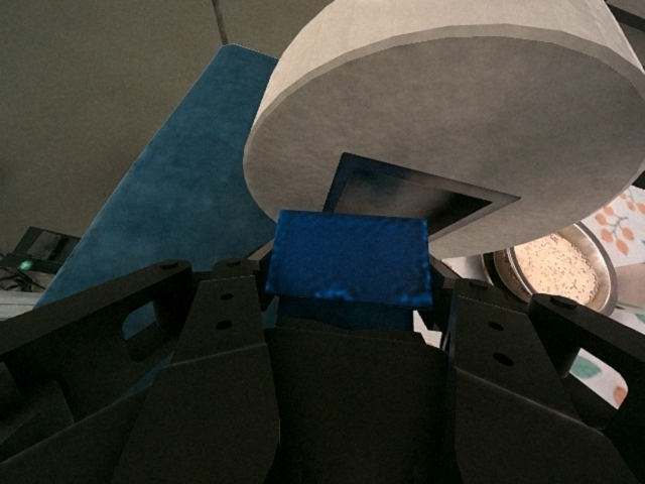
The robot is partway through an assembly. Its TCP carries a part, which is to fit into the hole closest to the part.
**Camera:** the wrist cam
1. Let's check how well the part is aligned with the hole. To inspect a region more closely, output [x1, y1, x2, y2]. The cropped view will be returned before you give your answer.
[190, 40, 570, 420]
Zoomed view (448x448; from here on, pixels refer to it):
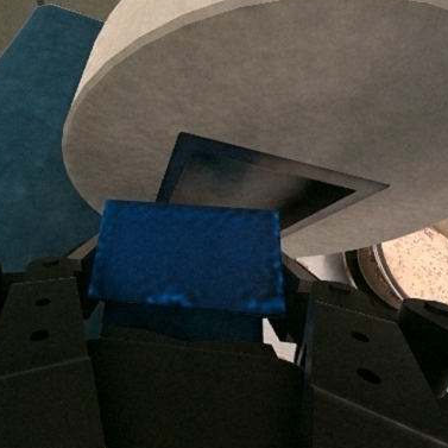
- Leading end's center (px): (184,234)
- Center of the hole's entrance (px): (236,208)
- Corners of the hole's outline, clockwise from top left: (193,149), (358,190), (261,241), (160,219)
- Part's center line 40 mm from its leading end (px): (178,320)
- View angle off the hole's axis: 62°
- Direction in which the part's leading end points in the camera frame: [0.10, -0.94, 0.32]
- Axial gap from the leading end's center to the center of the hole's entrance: 16.1 mm
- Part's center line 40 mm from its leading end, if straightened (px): (173,319)
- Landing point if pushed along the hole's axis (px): (188,204)
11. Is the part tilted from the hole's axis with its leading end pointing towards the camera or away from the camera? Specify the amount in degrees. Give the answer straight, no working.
Towards, 2°
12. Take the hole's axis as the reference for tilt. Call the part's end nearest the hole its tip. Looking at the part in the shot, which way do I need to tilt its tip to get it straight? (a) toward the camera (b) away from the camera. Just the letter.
b
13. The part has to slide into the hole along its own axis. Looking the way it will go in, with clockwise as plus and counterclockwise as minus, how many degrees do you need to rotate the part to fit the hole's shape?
+12°
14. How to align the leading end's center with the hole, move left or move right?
Right
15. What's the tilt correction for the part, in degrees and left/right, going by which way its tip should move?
3° right
